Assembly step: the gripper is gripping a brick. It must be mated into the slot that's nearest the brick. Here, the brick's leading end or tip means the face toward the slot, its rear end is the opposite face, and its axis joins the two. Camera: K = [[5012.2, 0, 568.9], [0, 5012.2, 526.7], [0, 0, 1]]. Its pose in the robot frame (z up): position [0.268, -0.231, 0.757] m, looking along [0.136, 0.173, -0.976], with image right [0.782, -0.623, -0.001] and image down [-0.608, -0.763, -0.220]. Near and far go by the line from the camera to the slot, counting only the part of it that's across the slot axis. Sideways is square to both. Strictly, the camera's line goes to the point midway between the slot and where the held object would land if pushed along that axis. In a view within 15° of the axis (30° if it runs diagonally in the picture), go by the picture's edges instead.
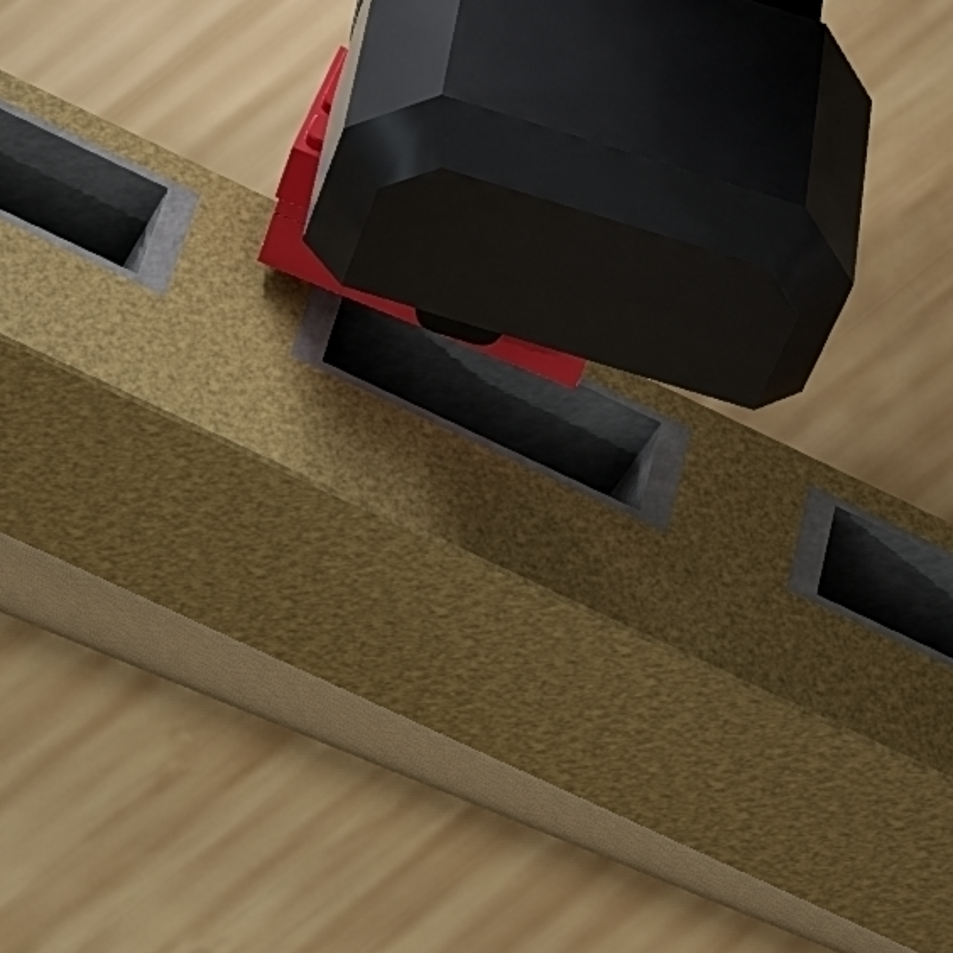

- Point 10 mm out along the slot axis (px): [523, 350]
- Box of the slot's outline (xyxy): [322, 274, 661, 510]
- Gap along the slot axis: 6.7 mm
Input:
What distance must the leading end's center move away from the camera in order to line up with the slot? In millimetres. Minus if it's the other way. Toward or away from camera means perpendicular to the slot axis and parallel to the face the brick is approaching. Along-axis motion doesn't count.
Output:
-2.9
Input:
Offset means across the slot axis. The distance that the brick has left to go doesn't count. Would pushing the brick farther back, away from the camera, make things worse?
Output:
Yes
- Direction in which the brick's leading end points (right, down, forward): [-0.29, 0.67, 0.69]
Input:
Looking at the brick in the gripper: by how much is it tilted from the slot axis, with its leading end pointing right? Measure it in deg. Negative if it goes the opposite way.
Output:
9
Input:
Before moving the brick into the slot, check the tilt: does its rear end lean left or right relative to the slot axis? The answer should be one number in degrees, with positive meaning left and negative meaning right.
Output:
9
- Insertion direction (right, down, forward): [-0.42, 0.57, 0.70]
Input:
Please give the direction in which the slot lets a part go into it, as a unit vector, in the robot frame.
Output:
[-0.58, -0.05, -0.81]
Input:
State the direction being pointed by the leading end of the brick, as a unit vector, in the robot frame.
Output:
[-0.54, -0.21, -0.82]
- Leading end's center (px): [430, 290]
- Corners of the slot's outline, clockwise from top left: [349, 274], [661, 423], [639, 510], [322, 361]
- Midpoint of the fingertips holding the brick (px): [461, 255]
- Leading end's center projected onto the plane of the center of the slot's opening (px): [411, 319]
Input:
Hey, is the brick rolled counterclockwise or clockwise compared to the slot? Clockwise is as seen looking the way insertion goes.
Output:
Clockwise
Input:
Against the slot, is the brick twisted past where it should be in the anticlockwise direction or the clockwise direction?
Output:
clockwise
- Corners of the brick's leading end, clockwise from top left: [288, 193], [601, 320], [574, 389], [256, 261]
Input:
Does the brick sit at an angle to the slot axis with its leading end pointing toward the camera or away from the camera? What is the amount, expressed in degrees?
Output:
1 deg toward
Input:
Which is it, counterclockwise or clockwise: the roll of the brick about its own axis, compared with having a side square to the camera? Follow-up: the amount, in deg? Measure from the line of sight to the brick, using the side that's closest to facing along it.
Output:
1 deg clockwise
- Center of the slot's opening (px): [494, 392]
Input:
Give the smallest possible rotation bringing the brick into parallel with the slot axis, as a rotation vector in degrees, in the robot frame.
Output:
[7, 2, -5]
